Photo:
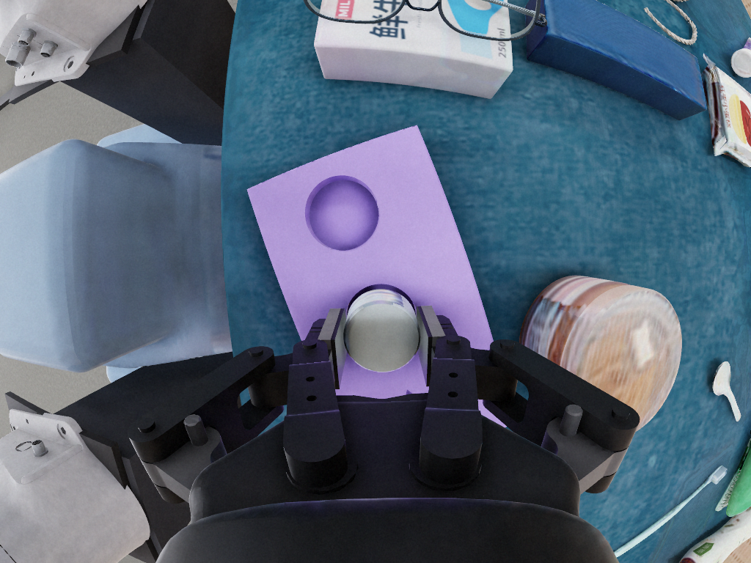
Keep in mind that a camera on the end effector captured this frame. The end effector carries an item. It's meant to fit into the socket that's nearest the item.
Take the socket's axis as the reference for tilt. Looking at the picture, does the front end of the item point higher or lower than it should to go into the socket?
higher
